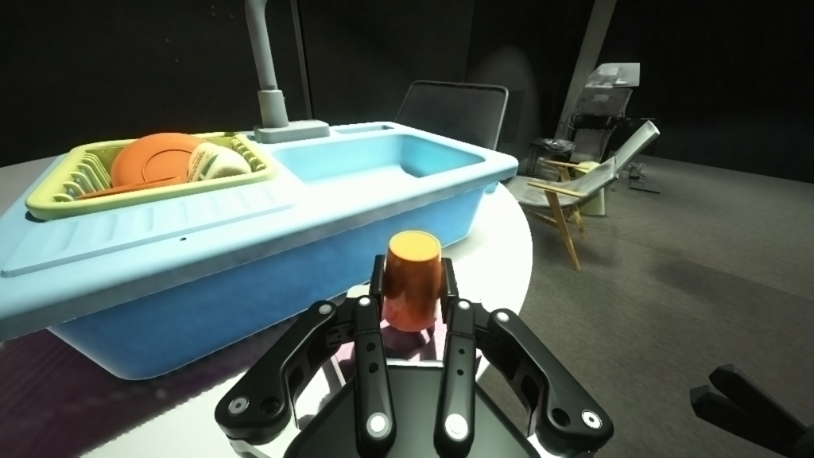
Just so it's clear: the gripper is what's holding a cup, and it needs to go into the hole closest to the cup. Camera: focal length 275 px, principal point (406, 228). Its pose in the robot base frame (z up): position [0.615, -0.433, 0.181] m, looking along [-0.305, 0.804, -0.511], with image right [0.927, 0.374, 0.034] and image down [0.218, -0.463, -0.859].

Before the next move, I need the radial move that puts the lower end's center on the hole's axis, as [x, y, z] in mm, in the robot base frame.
[-3.6, -1.2, 0.0]

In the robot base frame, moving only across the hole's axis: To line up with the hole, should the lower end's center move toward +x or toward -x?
-x

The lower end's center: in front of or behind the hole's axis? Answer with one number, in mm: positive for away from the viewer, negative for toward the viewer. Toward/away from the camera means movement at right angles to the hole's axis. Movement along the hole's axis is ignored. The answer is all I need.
-0.1

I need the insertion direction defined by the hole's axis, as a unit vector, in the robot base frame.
[0.00, 0.00, -1.00]

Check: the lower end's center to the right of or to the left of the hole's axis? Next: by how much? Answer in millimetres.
right, 3.8 mm

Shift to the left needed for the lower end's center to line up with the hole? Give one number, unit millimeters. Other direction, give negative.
3.8

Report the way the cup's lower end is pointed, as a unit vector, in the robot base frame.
[-0.02, 0.02, -1.00]
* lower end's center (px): (410, 307)
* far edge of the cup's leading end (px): (411, 286)
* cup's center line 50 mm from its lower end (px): (414, 248)
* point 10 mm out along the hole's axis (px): (404, 313)
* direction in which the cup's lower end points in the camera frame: [-0.04, 0.85, 0.53]
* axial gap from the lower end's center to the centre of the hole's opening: 16.8 mm
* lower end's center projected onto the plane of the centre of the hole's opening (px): (409, 323)
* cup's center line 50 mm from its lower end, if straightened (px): (413, 247)
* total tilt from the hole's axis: 2°
